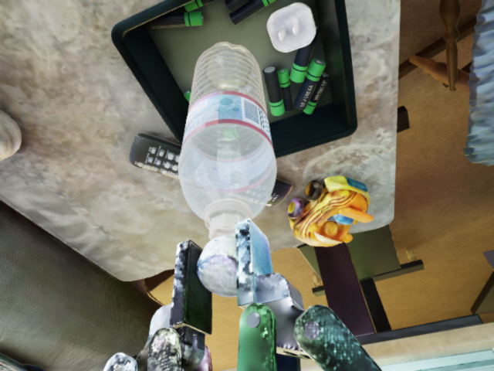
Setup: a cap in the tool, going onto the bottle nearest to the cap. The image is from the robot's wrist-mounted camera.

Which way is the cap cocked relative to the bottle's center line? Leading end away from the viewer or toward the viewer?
Away
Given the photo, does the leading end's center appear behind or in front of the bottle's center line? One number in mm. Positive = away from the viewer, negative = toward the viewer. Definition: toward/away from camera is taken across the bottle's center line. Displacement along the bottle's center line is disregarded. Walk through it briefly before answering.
Leading end at (229, 260), bottle at (228, 236)
Gap along the axis ≈ 22.5 mm
Pushed straight on, it lands at (229, 221)
Its miss has a component of 14.6 px toward the viewer
Scale that way ≈ 1.09 px/mm
Offset = 14.6 / 1.09 = 13.4 mm
Answer: -13.4
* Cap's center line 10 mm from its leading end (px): (225, 273)
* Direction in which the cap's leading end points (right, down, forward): [0.16, -0.37, 0.91]
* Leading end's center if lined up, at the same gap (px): (228, 273)
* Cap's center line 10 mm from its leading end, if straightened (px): (230, 280)
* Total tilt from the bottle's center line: 27°
